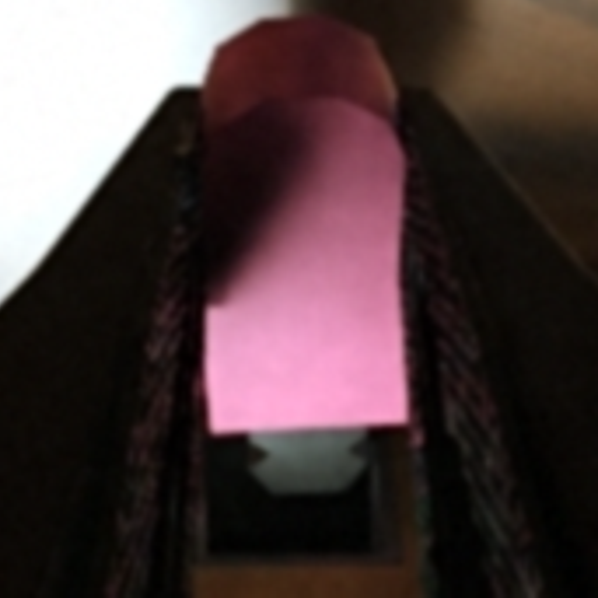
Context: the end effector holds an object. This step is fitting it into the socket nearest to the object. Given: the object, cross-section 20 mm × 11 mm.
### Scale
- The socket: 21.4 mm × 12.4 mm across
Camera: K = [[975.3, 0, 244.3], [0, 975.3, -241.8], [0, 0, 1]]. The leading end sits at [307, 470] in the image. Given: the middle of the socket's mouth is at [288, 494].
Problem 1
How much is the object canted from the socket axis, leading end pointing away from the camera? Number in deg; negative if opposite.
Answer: 0

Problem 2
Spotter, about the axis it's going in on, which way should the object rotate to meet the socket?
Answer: Clockwise

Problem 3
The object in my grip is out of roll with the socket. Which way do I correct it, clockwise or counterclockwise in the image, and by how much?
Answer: Clockwise, by 2°.

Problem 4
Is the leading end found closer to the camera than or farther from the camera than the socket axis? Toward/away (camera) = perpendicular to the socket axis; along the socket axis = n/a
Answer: Closer

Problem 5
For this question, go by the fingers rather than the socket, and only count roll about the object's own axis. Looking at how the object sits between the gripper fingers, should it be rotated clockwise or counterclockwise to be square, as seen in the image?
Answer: Clockwise

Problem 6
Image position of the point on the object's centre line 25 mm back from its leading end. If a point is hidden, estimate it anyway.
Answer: [304, 317]

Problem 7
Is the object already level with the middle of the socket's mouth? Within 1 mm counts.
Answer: No

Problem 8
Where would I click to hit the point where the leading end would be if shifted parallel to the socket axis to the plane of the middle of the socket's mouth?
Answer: [308, 512]
